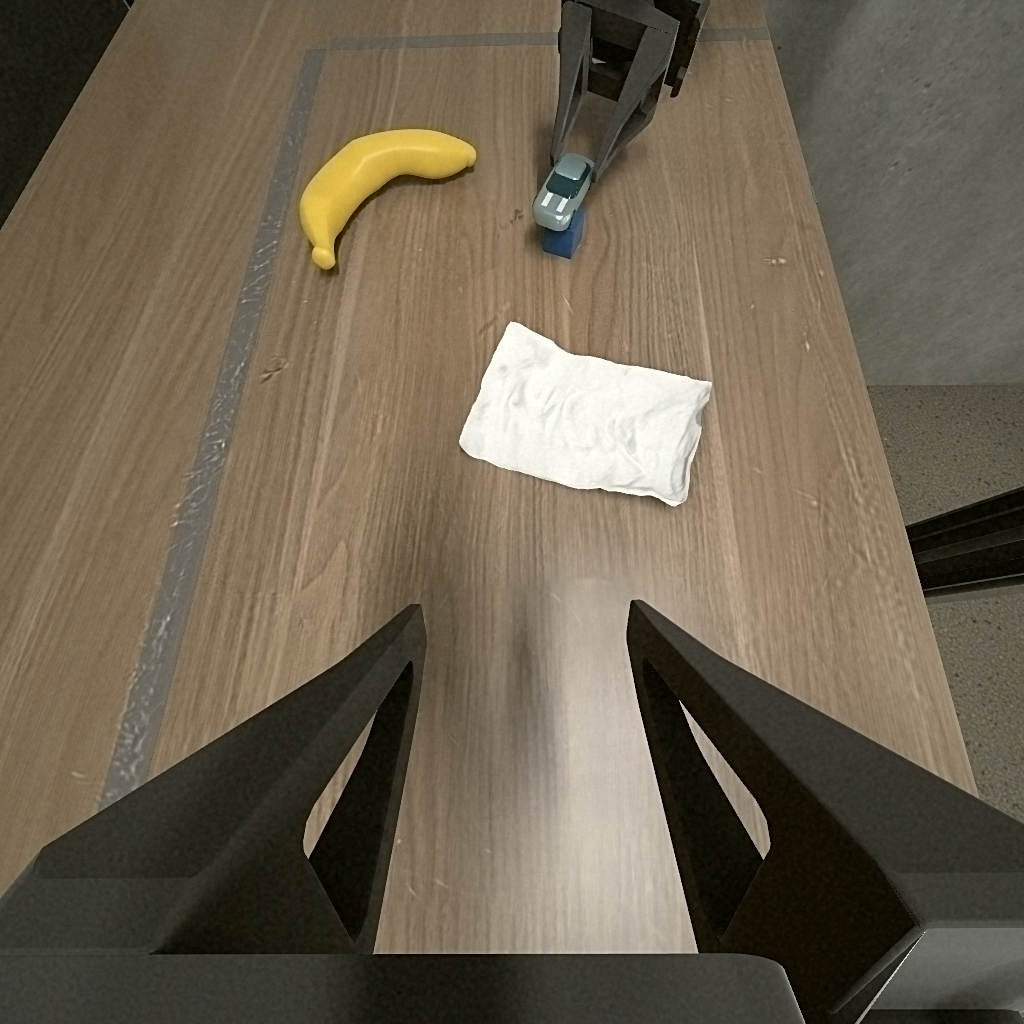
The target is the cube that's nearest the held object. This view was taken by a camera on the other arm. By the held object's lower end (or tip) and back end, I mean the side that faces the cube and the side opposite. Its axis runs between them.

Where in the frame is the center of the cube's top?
(564, 216)
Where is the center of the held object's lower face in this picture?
(562, 199)
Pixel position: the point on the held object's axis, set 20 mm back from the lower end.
(567, 173)
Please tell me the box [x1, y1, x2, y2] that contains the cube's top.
[543, 200, 586, 231]
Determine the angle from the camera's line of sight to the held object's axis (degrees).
54°
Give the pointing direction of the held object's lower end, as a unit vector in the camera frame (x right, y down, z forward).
[-0.06, 0.28, 0.96]
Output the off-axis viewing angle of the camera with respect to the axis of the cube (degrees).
54°
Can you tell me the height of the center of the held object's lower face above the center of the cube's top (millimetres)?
3.5 mm
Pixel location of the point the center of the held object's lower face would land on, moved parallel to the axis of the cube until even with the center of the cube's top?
(562, 204)
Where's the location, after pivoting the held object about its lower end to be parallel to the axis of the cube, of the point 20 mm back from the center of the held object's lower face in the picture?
(564, 172)
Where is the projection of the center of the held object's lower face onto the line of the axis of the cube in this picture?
(565, 211)
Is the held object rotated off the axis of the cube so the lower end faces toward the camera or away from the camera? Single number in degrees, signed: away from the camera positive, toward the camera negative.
2
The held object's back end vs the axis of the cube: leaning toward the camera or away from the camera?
toward
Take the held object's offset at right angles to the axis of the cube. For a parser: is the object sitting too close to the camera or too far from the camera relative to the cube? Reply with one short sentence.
It is too far from the camera.
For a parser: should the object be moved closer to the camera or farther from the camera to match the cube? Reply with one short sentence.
It should be moved closer to the camera.
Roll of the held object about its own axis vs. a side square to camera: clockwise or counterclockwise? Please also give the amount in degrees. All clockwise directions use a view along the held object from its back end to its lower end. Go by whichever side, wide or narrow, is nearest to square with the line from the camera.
clockwise, 14°
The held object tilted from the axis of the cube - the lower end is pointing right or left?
left
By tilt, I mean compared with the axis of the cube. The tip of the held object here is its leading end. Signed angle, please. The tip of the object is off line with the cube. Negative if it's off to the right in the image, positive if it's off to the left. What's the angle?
6°
